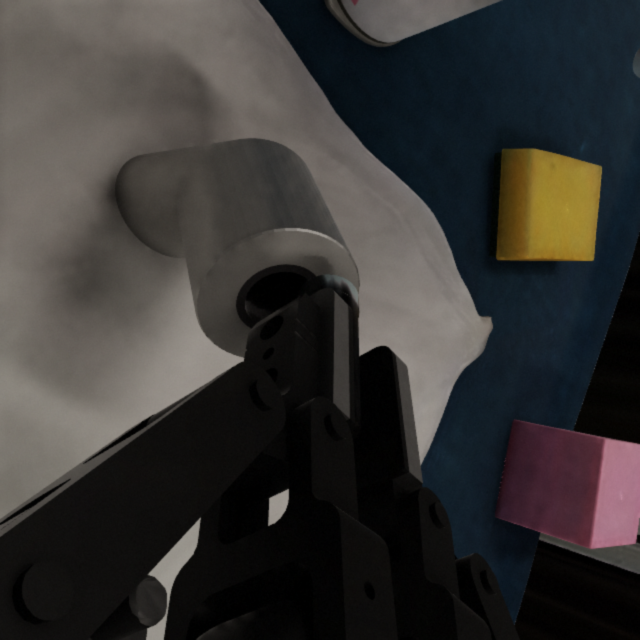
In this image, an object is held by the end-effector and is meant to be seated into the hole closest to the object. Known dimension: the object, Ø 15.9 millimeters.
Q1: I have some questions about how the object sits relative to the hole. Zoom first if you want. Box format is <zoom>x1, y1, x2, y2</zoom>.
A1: <zoom>190, 100, 470, 380</zoom>
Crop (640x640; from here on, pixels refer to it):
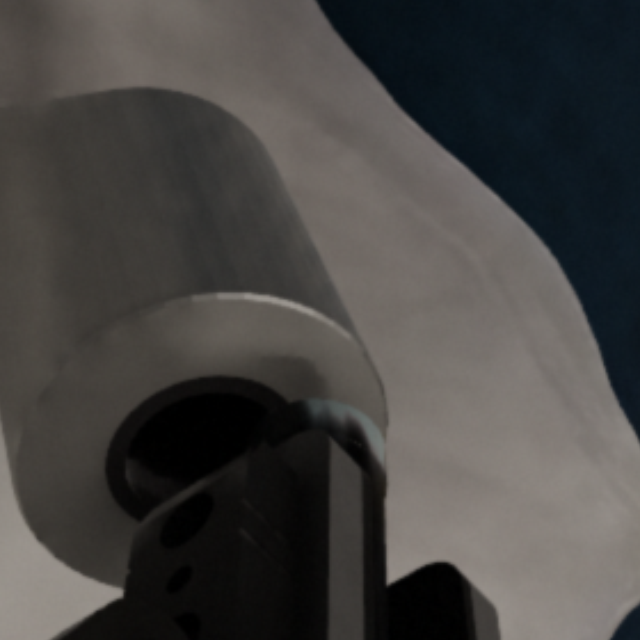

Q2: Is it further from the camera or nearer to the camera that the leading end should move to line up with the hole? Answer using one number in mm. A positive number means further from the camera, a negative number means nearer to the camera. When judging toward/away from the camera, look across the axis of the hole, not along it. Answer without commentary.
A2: 2

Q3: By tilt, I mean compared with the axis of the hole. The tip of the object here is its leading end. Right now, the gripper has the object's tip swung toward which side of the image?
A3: Right

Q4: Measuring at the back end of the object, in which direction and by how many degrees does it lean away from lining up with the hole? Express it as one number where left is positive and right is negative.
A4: +15°

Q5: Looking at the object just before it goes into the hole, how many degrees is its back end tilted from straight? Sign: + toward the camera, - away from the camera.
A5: +5°

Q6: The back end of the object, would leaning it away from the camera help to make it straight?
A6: Yes

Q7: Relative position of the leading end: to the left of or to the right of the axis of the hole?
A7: right

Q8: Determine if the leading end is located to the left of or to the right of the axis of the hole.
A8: right
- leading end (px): (316, 453)
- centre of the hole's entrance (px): (205, 457)
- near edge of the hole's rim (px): (181, 399)
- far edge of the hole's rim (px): (227, 512)
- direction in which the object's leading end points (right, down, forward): [0.02, -0.65, 0.76]
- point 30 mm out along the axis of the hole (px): (264, 636)
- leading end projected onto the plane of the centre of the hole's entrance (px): (297, 408)
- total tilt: 16°
